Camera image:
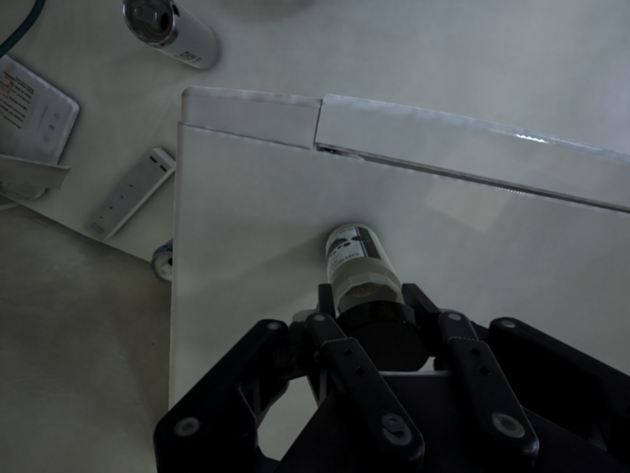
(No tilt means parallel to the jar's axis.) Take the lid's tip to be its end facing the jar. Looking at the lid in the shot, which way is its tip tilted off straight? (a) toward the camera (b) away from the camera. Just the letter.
a
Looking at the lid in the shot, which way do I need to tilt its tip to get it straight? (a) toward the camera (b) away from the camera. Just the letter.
b
